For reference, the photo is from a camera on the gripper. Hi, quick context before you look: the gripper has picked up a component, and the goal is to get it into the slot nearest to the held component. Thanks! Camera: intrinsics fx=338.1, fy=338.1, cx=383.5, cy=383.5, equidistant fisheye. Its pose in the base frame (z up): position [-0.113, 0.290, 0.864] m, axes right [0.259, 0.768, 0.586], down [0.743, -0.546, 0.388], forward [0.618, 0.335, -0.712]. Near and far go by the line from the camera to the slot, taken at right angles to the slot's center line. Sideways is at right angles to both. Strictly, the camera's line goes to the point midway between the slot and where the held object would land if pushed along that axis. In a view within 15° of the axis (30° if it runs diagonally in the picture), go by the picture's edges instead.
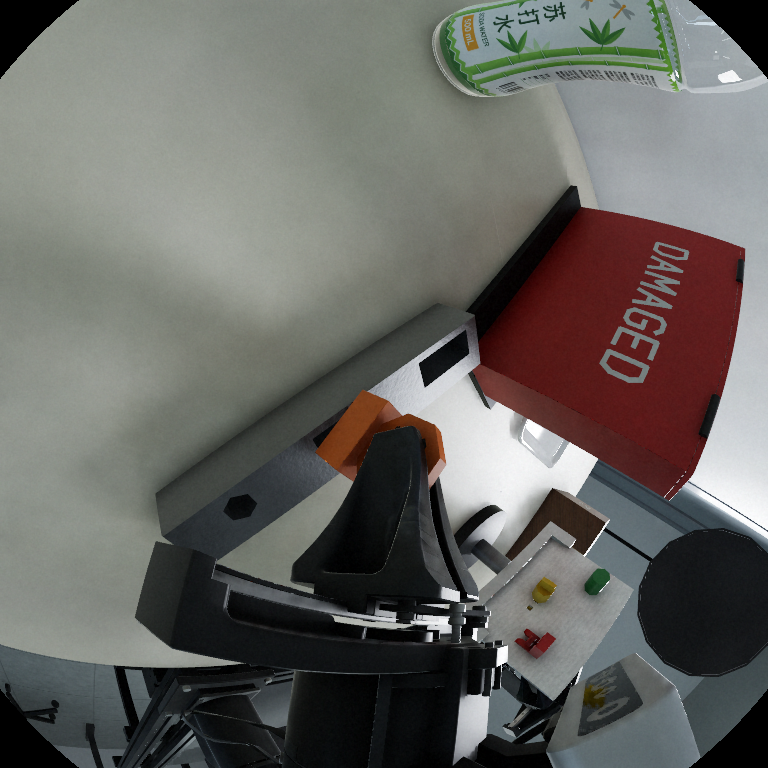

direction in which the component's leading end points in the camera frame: [-0.62, -0.23, 0.75]
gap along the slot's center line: 5 mm

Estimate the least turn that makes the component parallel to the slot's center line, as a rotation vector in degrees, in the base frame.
[6, 7, 0]

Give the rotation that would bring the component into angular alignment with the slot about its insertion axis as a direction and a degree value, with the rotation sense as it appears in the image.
clockwise 16 deg

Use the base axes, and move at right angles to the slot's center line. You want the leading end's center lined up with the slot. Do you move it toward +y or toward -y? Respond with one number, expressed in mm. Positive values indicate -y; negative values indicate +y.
-2
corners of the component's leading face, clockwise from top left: (362, 389), (380, 408), (336, 467), (314, 452)
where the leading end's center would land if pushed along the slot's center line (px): (344, 425)

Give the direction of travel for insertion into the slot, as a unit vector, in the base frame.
[0.00, 0.00, -1.00]

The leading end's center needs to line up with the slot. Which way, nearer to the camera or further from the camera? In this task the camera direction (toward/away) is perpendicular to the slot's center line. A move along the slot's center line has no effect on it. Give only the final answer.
further

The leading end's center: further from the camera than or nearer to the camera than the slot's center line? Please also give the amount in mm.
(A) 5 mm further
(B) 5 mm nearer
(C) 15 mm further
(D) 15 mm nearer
B

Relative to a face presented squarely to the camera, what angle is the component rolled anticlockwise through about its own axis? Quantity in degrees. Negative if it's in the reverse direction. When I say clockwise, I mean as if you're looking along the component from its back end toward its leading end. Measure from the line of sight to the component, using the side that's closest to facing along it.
-7
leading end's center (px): (349, 429)

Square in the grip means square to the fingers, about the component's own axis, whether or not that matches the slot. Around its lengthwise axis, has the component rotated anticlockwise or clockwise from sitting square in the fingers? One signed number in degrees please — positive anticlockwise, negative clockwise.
1
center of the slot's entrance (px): (350, 428)
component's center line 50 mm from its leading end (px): (416, 469)
